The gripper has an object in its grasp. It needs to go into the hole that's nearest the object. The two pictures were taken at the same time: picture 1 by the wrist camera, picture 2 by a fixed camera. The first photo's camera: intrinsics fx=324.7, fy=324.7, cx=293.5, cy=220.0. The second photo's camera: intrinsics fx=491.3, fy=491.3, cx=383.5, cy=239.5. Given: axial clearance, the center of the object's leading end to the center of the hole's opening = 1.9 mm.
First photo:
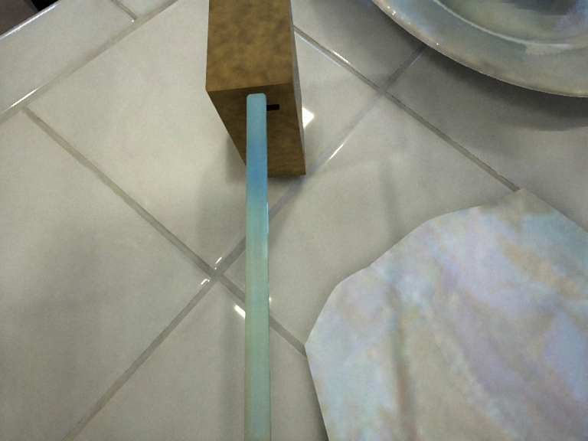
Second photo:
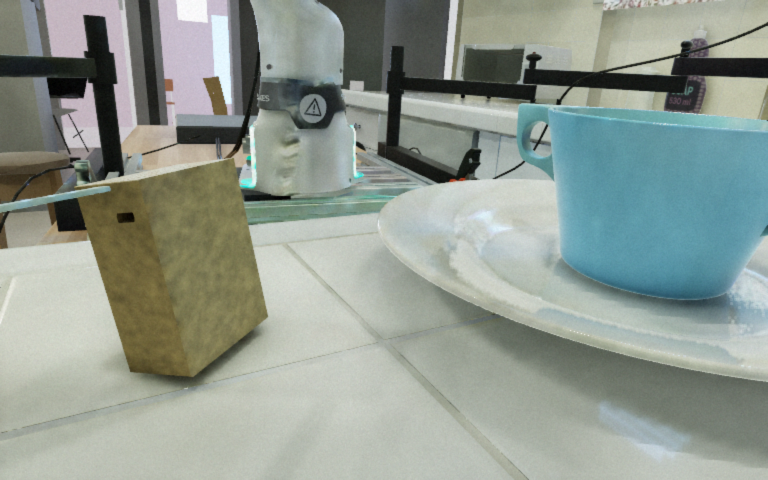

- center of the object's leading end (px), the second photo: (104, 188)
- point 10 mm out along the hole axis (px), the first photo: (270, 140)
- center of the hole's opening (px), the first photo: (269, 107)
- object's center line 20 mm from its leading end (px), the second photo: (22, 206)
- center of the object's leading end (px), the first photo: (256, 95)
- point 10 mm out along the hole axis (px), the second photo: (90, 228)
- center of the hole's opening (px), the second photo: (125, 217)
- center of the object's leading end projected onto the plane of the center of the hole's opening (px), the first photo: (256, 89)
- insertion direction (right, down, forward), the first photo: [-0.05, -0.95, 0.30]
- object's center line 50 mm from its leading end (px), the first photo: (256, 302)
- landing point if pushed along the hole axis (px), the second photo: (111, 187)
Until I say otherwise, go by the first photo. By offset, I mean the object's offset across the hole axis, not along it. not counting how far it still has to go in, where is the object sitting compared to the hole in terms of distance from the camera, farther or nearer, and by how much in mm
nearer, 7 mm
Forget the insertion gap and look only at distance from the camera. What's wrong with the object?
Too close to the camera.
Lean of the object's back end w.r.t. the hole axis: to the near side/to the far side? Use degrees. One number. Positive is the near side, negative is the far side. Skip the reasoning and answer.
0.6
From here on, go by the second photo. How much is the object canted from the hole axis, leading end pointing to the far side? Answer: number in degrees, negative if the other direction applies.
-0.3
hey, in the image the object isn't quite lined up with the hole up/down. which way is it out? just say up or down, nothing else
up
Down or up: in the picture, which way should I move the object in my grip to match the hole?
down
